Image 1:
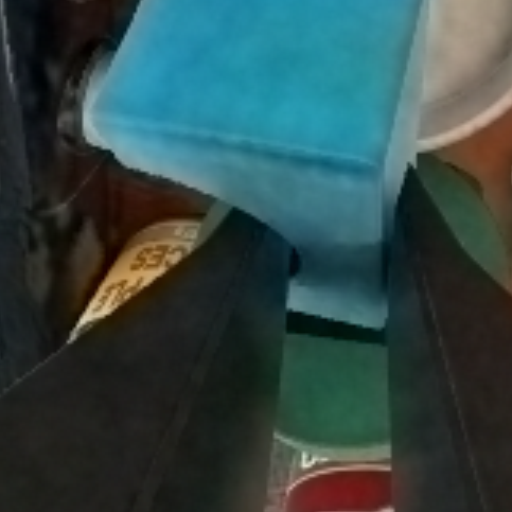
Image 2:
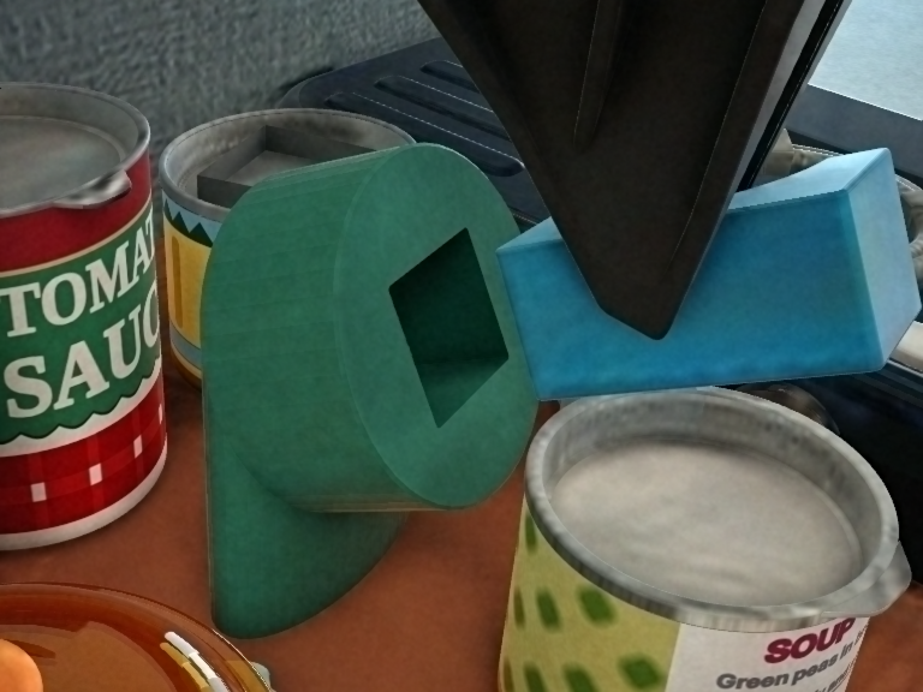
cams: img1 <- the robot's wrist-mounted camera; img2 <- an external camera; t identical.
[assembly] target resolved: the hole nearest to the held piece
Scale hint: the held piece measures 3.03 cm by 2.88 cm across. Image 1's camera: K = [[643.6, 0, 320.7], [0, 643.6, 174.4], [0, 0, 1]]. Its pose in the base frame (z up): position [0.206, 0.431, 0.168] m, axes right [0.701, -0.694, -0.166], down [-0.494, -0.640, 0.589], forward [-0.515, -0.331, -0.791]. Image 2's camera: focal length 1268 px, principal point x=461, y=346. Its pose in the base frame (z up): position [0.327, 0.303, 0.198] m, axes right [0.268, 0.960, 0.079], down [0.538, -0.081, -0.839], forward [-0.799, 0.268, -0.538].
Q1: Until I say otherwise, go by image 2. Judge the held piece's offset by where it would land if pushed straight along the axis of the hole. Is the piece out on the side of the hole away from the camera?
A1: Yes
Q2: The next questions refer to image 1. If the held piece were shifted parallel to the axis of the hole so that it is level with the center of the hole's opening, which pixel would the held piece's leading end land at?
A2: x=329, y=276
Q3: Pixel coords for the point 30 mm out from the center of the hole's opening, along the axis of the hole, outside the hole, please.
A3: x=334, y=214
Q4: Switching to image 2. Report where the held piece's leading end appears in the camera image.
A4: x=550, y=301
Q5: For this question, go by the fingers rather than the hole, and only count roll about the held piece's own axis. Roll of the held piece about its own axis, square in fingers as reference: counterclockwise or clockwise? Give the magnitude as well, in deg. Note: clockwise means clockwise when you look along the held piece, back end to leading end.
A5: 11° clockwise
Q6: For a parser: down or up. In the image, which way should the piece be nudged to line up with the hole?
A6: down
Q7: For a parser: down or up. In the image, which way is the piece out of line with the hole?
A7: up
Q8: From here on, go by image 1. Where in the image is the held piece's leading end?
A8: x=320, y=239
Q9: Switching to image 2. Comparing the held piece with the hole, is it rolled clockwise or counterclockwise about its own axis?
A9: clockwise
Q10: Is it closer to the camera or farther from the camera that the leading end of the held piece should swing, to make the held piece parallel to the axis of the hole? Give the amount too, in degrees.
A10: 1° closer
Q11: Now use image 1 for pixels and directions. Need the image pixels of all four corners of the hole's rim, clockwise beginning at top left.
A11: x=287, y=204, x=422, y=217, x=410, y=349, x=262, y=329
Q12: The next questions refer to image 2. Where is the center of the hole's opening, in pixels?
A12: x=452, y=325
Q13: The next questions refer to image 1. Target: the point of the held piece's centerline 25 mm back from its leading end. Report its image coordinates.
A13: x=306, y=181
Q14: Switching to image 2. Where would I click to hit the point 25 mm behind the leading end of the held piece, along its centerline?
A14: x=672, y=284
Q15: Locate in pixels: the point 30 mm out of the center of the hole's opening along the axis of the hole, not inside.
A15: x=589, y=309
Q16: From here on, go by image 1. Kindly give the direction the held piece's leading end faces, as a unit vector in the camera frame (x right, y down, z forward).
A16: [0.09, 0.45, 0.89]
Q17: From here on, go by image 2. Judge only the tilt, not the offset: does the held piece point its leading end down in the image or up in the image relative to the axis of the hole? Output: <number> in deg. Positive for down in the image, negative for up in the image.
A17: 1
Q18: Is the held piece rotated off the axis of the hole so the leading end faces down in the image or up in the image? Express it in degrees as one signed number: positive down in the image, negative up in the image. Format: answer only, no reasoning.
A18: 1
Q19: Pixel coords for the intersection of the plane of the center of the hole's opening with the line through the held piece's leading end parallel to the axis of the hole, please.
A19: x=458, y=312
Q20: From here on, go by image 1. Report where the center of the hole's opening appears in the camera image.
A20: x=344, y=271
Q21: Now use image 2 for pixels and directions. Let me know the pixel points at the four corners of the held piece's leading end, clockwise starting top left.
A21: x=490, y=251, x=565, y=206, x=602, y=344, x=533, y=403
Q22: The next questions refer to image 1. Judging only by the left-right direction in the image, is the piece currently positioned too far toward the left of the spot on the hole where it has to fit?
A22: Yes
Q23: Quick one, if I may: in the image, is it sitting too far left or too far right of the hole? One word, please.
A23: left
